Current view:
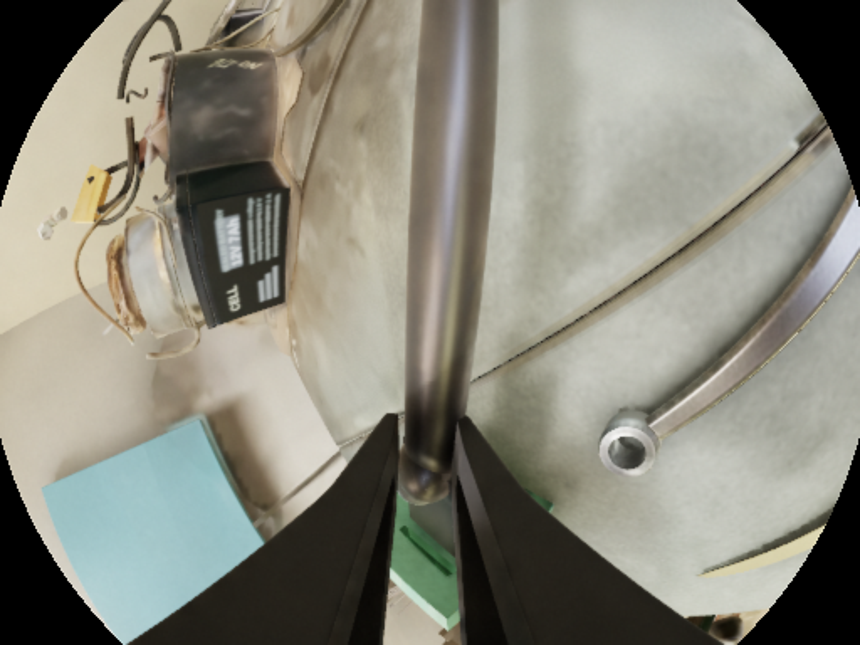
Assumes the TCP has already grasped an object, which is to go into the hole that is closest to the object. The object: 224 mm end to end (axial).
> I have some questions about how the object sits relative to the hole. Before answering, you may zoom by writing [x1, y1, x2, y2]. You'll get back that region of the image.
[280, 300, 590, 610]
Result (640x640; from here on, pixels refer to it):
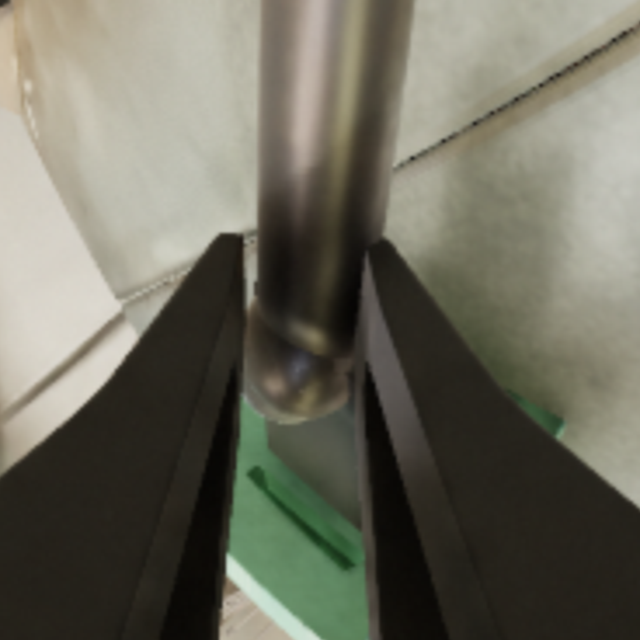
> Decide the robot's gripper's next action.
Tilt the object's tail end 5° left, pivoting on its leading end. Move the object 4 mm left and 5 mm towards the camera. Then guide it straight in.
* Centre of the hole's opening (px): x=300, y=516
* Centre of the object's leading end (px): x=316, y=491
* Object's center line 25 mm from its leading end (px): x=321, y=434
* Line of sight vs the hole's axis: 25°
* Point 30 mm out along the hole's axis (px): x=286, y=450
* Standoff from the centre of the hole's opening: 2 mm
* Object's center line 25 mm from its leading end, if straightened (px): x=308, y=433
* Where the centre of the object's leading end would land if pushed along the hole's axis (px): x=317, y=496
